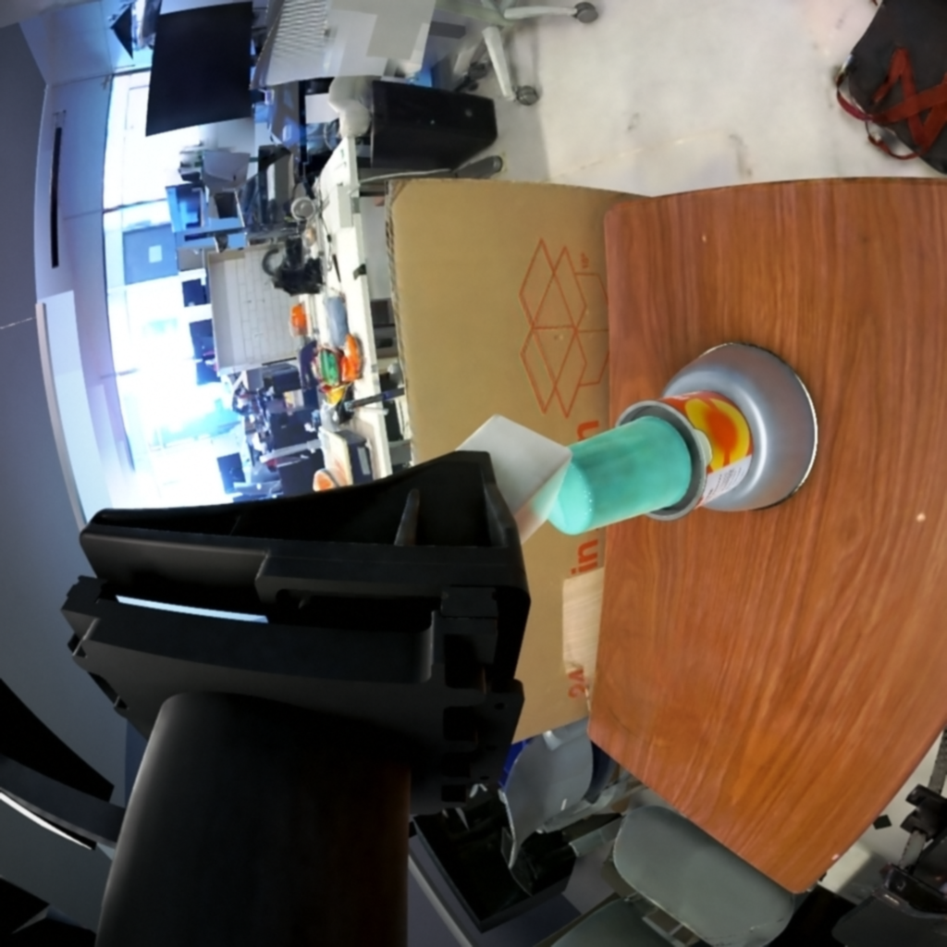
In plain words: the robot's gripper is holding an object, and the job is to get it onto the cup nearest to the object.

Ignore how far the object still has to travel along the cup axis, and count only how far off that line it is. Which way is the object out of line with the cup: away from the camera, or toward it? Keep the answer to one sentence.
It is out of line toward the camera.

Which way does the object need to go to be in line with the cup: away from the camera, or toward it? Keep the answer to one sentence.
It needs to go away from the camera.

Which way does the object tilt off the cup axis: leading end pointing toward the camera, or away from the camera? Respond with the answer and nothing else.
away

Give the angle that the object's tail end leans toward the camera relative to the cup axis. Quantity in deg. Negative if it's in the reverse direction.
20.2

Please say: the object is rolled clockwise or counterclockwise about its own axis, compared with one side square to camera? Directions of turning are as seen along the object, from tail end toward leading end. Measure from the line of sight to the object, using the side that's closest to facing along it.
counterclockwise

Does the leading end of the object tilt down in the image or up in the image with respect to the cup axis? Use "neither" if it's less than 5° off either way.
up
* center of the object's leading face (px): [522, 466]
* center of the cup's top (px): [561, 494]
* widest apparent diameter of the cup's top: 85 px
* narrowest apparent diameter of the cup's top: 52 px
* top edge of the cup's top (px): [548, 453]
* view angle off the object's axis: 38.2°
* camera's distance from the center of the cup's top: 21.1 cm
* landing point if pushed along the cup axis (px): [562, 455]
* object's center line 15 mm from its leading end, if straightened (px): [491, 475]
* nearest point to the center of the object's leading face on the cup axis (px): [522, 507]
